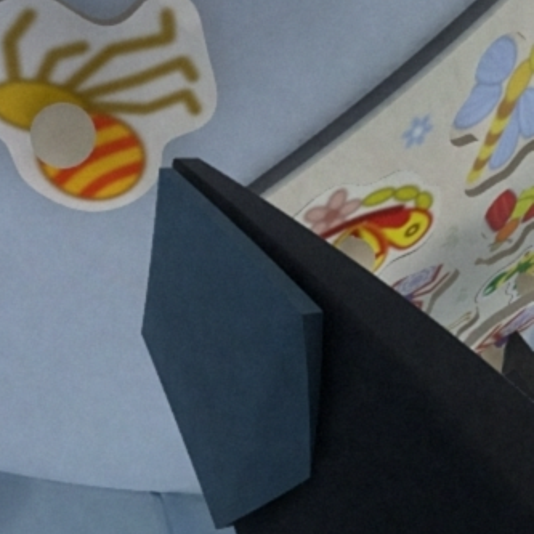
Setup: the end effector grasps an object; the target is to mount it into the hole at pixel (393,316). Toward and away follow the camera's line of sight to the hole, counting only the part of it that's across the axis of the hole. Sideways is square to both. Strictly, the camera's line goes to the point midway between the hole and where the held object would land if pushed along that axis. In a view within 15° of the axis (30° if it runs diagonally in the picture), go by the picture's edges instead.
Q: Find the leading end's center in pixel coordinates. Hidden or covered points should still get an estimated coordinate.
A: [482, 344]
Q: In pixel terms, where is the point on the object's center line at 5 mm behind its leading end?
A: [488, 356]
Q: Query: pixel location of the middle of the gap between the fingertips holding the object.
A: [489, 372]
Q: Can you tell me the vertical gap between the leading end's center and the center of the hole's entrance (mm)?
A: 35.3
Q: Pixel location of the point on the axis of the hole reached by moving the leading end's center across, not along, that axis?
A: [425, 389]
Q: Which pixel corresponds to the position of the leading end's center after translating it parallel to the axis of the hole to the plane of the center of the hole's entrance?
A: [441, 269]
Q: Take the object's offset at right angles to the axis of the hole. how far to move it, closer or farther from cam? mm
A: farther, 11.9 mm
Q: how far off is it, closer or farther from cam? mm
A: closer, 11.9 mm
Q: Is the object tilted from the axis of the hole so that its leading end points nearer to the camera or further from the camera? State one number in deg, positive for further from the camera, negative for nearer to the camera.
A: 0
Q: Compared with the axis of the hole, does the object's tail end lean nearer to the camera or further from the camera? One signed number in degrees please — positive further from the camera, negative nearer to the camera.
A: 0
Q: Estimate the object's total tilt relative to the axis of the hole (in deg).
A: 1
